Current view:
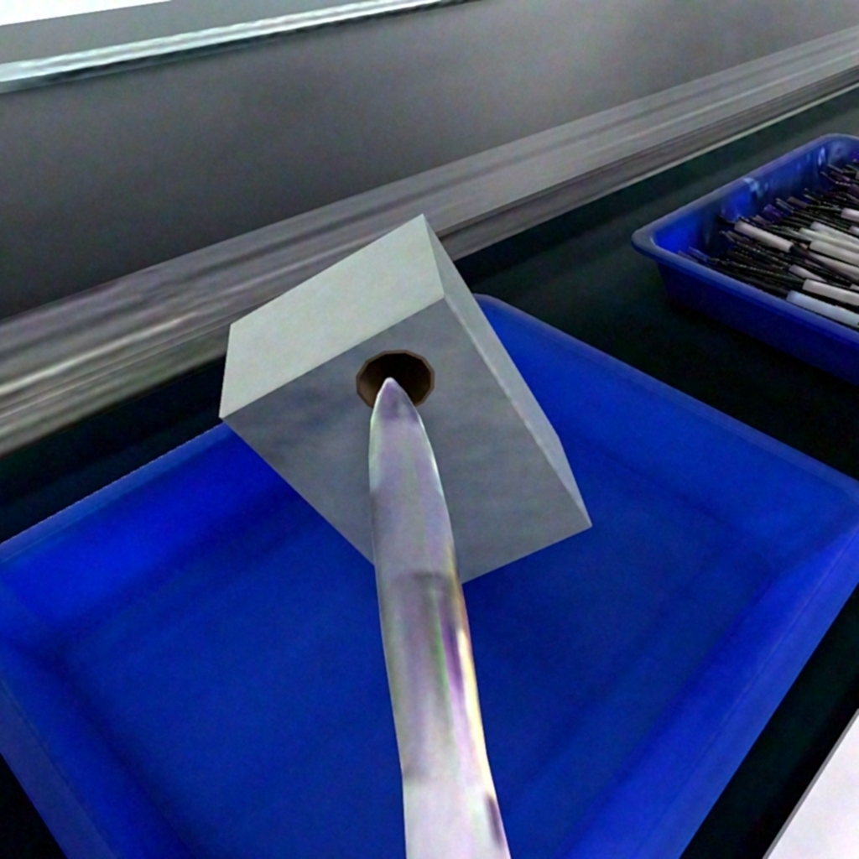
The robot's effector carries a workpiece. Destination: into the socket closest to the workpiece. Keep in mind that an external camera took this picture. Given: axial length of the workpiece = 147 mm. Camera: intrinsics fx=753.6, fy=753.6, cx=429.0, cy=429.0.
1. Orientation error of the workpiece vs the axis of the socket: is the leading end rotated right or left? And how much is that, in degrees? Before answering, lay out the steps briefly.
Leading end at (389, 381)
50 mm back along its center line: (413, 550)
If it were straight, that would be at (414, 554)
The difference has a component of 0.0 px left
At about 5.72 px/mm, that's 0.0 / 5.72 = 0.0 mm
Its back end leans asin(0.0 / 50) = 0° that way
So: 0°

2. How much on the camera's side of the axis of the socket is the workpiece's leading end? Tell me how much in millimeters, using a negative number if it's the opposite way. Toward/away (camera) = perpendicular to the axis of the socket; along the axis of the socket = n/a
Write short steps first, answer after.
Leading end at (389, 381), socket at (395, 382)
Gap along the axis ≈ 3.1 mm
Pushed straight in, it lands at (388, 373)
Its miss has a component of 10.2 px toward the camera
Scale that way ≈ 3.46 px/mm
Offset = 10.2 / 3.46 = 2.9 mm
So: +2.9

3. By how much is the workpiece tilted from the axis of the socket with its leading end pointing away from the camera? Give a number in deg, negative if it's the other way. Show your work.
Leading end at (389, 381)
50 mm back along its center line: (413, 550)
If it were straight, that would be at (414, 554)
The difference has a component of 4.0 px toward the camera
At about 3.64 px/mm, that's 4.0 / 3.64 = 1.1 mm
Its back end leans asin(1.1 / 50) = 1° that way, so its leading end points away from the camera
So: +1
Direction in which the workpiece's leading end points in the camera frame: [-0.12, -0.64, 0.76]
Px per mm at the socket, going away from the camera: 3.4
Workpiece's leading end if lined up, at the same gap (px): (396, 390)
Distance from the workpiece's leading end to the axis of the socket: 3.2 mm
